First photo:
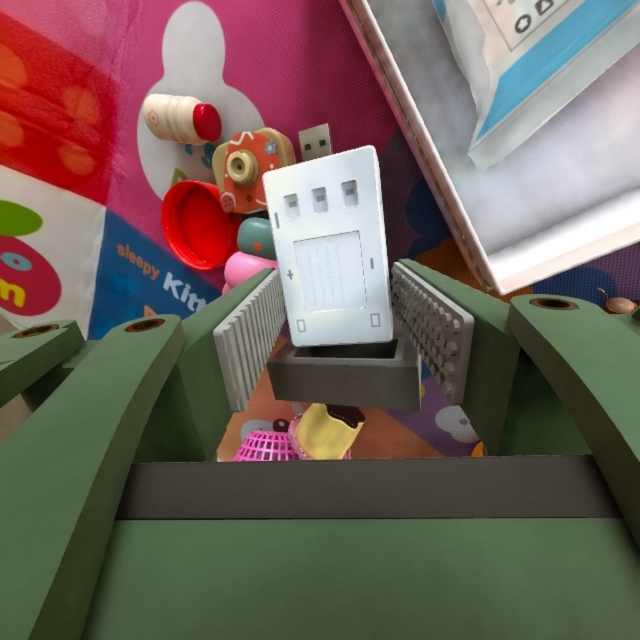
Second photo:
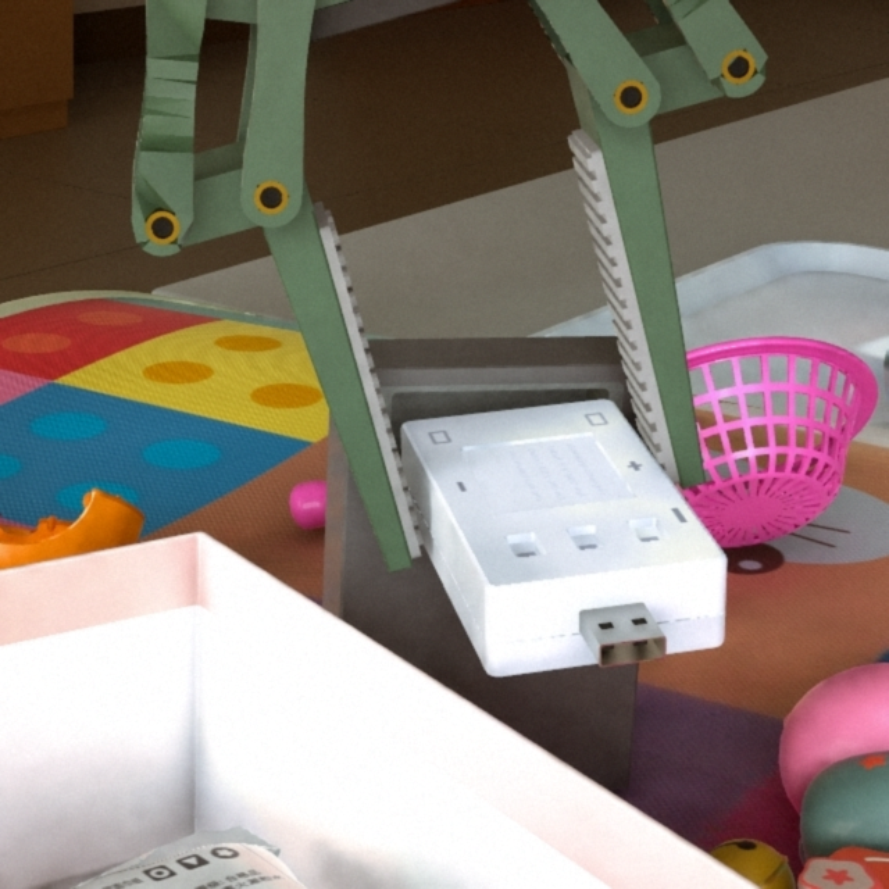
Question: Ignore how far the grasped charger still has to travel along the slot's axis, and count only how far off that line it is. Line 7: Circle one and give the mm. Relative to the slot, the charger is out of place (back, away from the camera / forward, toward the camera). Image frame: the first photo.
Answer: Back, away from the camera, 1.7 mm

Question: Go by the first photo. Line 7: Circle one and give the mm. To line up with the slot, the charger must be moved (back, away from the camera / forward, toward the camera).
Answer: Forward, toward the camera, 1.7 mm

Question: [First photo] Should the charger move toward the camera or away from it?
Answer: toward

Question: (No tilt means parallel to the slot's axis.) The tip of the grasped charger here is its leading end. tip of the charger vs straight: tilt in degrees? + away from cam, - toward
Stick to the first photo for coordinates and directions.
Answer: -5°
